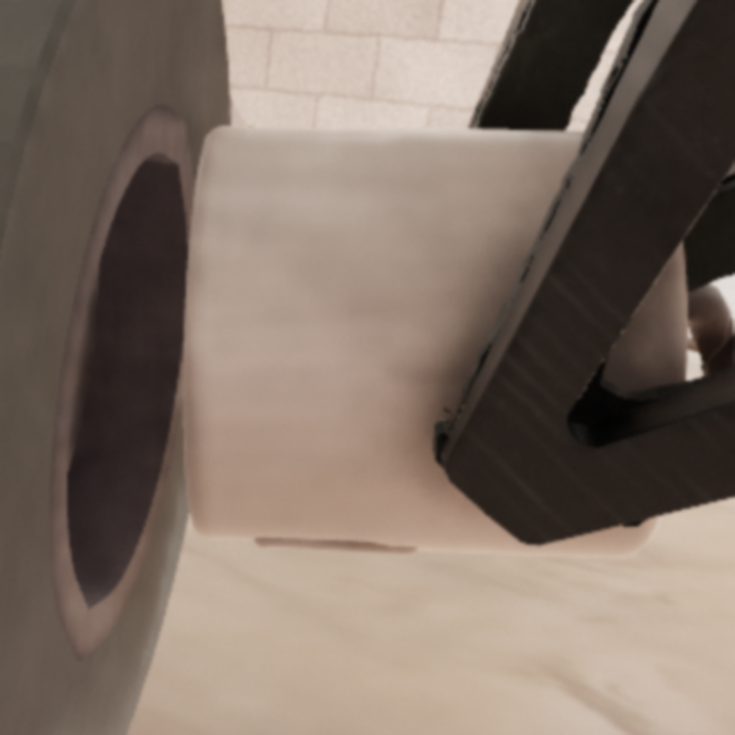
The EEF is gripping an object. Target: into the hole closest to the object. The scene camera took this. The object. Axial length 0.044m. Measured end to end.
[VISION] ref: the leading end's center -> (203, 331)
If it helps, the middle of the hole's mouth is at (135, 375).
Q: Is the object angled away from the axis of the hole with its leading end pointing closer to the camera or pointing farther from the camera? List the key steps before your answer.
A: If it were straight, the object would be seen about 80° from end-on
It's seen about 85° from end-on
Its tail end leans 85 - 80 = 5° farther from the camera, so its leading end points closer to the camera
=> Closer
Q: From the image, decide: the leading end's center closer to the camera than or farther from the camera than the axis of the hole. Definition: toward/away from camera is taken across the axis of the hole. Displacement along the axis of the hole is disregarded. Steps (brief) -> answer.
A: Leading end at (203, 331), hole at (135, 375)
Gap along the axis ≈ 4.9 mm
Pushed straight in, it lands at (157, 324)
Its miss has a component of 13.9 px farther from the camera
Scale that way ≈ 2.17 px/mm
Offset = 13.9 / 2.17 = 6.4 mm
=> Farther
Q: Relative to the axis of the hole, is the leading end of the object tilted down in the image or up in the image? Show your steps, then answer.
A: Leading end at (203, 331)
30 mm back along its center line: (501, 340)
If it were straight, that would be at (501, 371)
The difference has a component of 31.2 px up in the image
At about 10.05 px/mm, that's 31.2 / 10.05 = 3.1 mm
Its tail end leans asin(3.1 / 30) = 6° that way, so its leading end points down in the image
=> Down
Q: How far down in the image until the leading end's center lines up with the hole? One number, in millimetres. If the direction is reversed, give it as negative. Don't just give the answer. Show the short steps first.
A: Leading end at (203, 331), hole at (135, 375)
Gap along the axis ≈ 4.9 mm
Pushed straight in, it lands at (157, 324)
Its miss has a component of 53.0 px up in the image
Scale that way ≈ 10.04 px/mm
Offset = 53.0 / 10.04 = 5.3 mm
=> 5.3
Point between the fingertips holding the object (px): (465, 388)
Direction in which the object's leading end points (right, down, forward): [-1.00, -0.03, 0.06]
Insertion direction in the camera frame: [-0.98, -0.13, 0.15]
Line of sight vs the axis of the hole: 77 degrees
